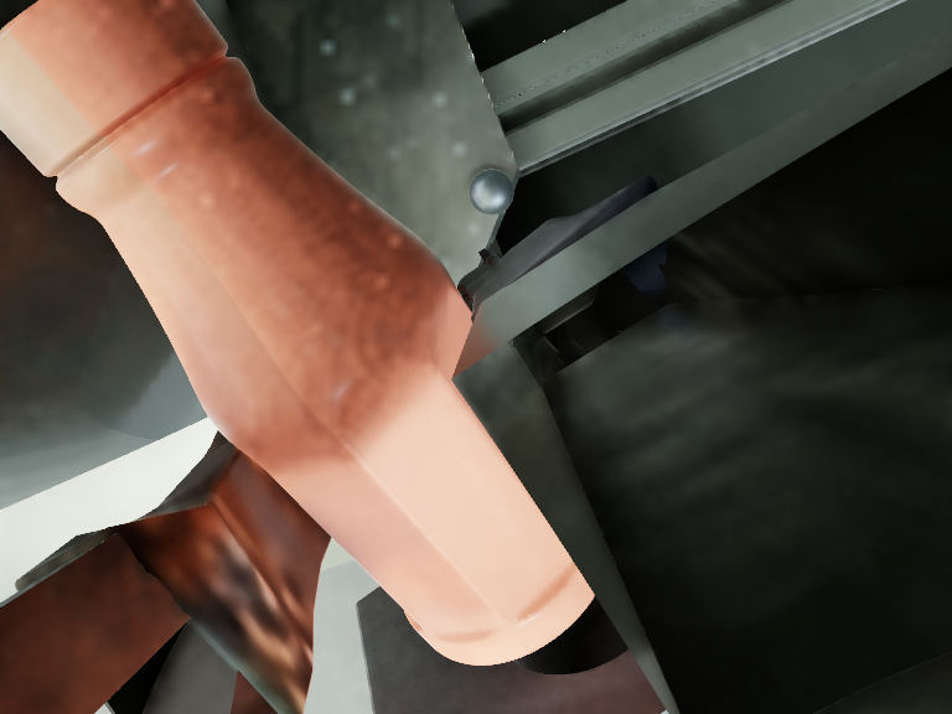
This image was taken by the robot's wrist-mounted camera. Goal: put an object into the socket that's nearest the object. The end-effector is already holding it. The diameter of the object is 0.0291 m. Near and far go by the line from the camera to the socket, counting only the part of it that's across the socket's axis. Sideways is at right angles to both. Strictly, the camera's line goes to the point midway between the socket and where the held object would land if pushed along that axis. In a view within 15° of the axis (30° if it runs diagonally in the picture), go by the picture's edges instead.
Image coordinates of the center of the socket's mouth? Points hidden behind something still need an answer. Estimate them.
(580, 573)
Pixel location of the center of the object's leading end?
(517, 564)
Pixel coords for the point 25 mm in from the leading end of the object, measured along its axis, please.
(407, 433)
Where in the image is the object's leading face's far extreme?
(477, 511)
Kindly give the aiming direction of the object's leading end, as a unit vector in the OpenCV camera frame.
[0.53, 0.72, 0.45]
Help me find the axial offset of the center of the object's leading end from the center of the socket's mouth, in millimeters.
11.3
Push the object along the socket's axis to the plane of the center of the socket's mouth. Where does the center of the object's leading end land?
(559, 614)
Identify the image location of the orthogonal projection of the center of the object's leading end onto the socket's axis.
(541, 523)
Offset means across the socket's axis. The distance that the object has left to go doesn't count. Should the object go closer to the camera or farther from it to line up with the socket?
Farther
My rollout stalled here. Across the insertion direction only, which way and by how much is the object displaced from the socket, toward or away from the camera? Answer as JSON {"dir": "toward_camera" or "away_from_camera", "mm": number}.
{"dir": "toward_camera", "mm": 3.3}
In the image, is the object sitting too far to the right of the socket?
No
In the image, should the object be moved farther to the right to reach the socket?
Yes
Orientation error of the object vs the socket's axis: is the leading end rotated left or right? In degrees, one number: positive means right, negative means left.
0
